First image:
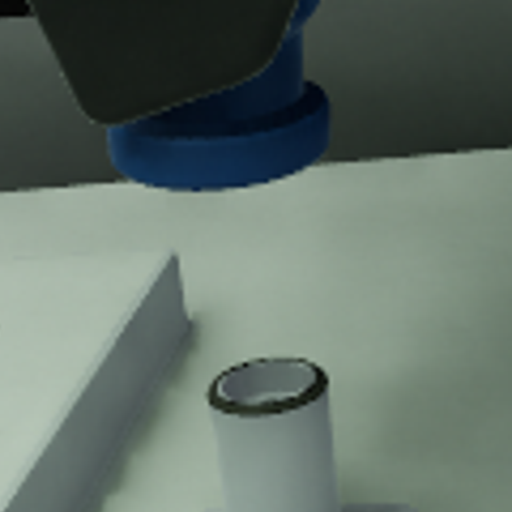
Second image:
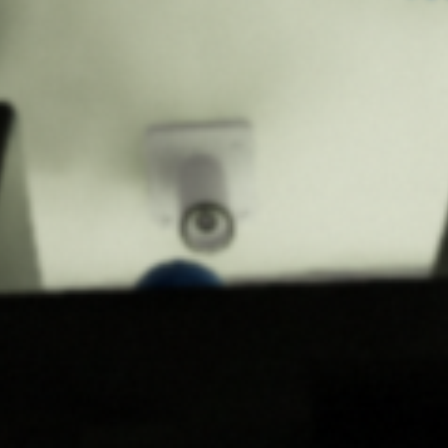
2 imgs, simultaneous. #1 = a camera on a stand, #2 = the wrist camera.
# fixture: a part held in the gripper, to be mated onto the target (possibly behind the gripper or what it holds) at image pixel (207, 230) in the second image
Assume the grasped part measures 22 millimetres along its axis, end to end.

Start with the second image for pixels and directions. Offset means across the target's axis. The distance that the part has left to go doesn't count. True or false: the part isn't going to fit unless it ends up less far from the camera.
True
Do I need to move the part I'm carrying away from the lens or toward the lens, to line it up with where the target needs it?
I need to move it toward the lens.
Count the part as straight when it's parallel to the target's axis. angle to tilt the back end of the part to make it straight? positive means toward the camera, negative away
-5°
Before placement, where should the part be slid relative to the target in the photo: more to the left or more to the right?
It should be slid more to the right.
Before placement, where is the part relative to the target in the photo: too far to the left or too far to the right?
It's too far to the left.
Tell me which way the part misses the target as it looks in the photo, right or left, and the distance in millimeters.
Left, 5 millimeters
